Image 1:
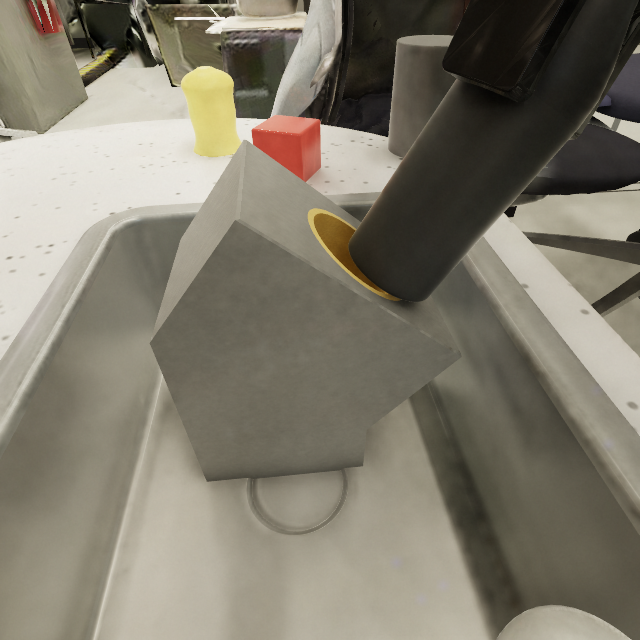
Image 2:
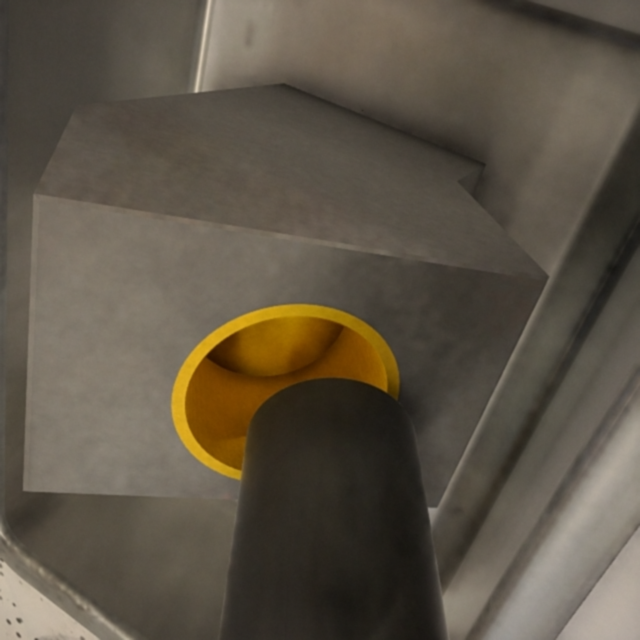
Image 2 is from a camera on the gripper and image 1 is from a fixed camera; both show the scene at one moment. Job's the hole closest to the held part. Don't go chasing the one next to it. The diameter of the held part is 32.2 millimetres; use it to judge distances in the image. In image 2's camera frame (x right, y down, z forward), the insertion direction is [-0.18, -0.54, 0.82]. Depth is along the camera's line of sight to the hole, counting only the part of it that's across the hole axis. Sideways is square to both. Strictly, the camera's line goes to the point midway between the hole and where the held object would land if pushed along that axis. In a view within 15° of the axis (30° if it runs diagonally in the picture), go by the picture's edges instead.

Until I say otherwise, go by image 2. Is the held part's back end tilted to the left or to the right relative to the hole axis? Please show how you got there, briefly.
Leading end at [330, 439]
30 mm back along its center line: [332, 577]
If it were straight, that would be at [368, 574]
The difference has a component of 35.5 px to the left
At about 6.51 px/mm, that's 35.5 / 6.51 = 5.5 mm
Its back end leans asin(5.5 / 30) = 11° that way, so its leading end points to the right
=> left
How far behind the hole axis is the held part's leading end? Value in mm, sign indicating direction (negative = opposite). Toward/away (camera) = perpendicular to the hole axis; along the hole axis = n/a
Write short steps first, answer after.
Image 2: leading end at [330, 439], hole at [288, 402]
Image 1: leading end at [388, 269], hole at [358, 252]
Let g be the gap along the axis, d the offset away from image 2's camera, and s the offset to the right in image 2
s ≈ 6.0 mm
In image 2 it looks 8.8 mm out along the axis: 0.65 g + 0.76 d - 0.03 s = 8.8
In image 1 it looks 2.8 mm out along the axis: 0.96 g - 0.17 d + 0.24 s = 2.8
Solving: g = 3.0 mm, d = 9.2 mm
=> +9.2
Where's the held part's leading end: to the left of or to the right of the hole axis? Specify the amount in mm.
right, 6.0 mm
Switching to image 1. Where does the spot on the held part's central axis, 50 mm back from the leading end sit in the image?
[495, 129]
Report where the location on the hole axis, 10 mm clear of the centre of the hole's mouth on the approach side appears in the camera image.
[378, 231]
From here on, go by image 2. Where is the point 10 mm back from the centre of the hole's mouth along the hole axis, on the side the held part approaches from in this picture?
[296, 438]
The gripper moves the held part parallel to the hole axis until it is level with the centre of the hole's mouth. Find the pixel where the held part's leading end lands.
[327, 429]
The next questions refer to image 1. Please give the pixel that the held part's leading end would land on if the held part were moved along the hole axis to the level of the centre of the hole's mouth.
[381, 275]
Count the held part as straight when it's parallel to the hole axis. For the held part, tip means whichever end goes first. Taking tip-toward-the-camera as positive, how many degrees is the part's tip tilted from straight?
-8 degrees
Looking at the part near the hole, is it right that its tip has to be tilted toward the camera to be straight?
Yes
